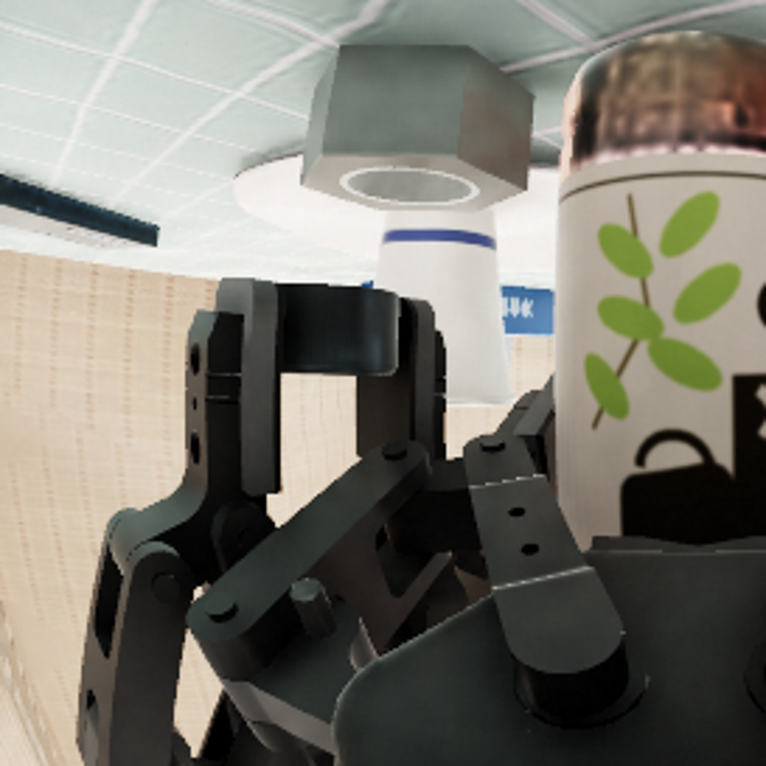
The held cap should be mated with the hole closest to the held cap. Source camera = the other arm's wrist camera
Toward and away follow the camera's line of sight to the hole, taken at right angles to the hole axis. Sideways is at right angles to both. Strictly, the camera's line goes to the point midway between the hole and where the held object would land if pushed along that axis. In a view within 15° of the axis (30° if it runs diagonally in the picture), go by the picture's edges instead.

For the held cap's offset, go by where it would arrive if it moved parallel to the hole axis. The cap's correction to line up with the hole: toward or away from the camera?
Away
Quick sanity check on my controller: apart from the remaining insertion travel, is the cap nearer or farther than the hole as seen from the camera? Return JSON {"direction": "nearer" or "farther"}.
{"direction": "nearer"}
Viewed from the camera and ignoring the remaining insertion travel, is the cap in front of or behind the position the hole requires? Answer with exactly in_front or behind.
in_front
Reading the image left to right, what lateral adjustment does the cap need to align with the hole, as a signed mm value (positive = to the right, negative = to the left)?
+17.0 mm
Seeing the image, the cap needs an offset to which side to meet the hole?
The right
